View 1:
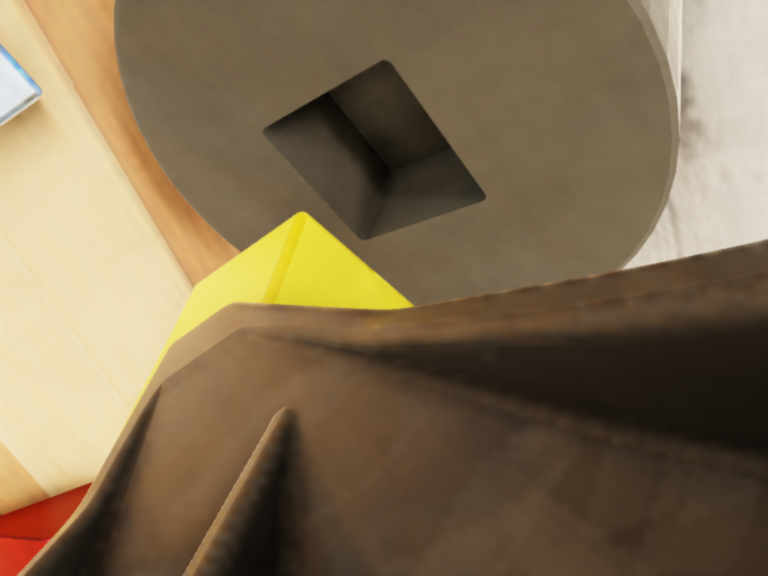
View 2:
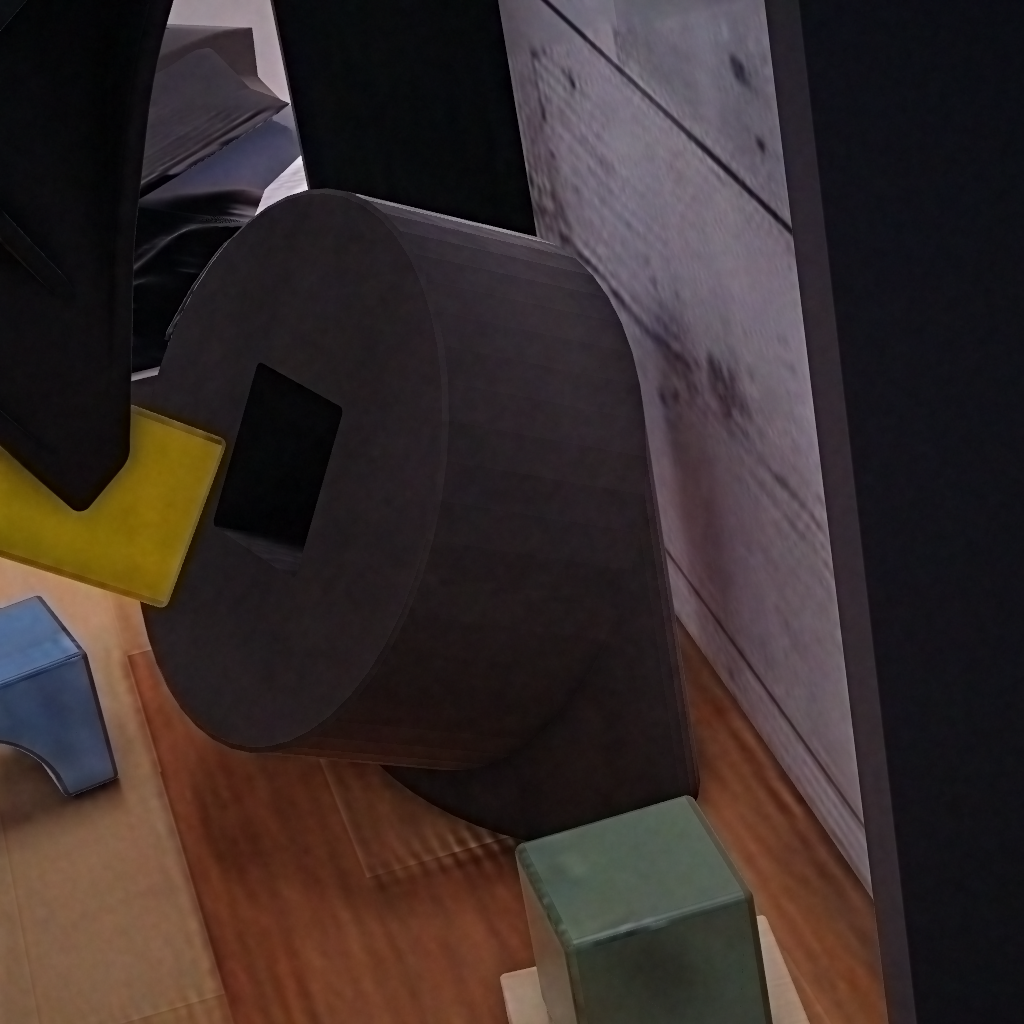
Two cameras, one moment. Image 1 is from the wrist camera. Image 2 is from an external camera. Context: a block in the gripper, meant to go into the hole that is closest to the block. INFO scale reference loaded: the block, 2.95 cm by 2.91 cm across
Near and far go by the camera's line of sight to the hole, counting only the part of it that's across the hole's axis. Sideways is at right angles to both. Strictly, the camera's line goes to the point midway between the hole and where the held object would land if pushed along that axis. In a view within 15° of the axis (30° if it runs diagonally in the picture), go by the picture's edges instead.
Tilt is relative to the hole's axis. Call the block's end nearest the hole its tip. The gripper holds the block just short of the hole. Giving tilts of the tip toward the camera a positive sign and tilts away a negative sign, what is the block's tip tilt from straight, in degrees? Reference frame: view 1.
-8°
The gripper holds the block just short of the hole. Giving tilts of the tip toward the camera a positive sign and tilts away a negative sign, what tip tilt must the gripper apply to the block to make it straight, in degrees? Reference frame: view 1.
+8°
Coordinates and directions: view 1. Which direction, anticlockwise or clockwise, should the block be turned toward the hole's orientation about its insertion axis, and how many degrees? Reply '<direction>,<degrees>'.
clockwise,6
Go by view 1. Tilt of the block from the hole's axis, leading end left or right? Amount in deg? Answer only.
Left, 5 deg
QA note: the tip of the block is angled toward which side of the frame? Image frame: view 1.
Left
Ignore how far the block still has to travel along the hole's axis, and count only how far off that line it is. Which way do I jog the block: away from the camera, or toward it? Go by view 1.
toward
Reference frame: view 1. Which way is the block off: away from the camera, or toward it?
away
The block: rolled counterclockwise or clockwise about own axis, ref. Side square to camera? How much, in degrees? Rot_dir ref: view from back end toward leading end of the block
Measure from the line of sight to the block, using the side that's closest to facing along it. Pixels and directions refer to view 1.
Clockwise, 30 deg
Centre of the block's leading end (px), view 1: (311, 300)
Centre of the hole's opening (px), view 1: (372, 164)
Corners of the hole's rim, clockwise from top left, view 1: (259, 130), (386, 57), (489, 199), (361, 241)
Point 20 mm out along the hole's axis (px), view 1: (333, 244)
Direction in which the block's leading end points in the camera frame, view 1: [0.16, -0.73, 0.67]
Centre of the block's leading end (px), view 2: (155, 507)
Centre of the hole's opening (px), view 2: (276, 468)
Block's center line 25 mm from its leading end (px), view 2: (30, 464)
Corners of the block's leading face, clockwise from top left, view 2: (143, 409), (231, 441), (168, 610), (83, 570)
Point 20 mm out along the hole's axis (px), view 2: (176, 452)
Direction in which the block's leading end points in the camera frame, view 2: [0.72, 0.27, 0.63]
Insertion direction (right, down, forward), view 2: [0.79, 0.13, 0.60]
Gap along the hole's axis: 25 mm
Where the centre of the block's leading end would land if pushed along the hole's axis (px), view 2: (279, 525)
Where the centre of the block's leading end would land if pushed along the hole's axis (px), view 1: (358, 201)
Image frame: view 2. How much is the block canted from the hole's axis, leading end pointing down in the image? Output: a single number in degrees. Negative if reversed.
9
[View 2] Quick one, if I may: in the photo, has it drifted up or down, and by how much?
Down, 10 mm
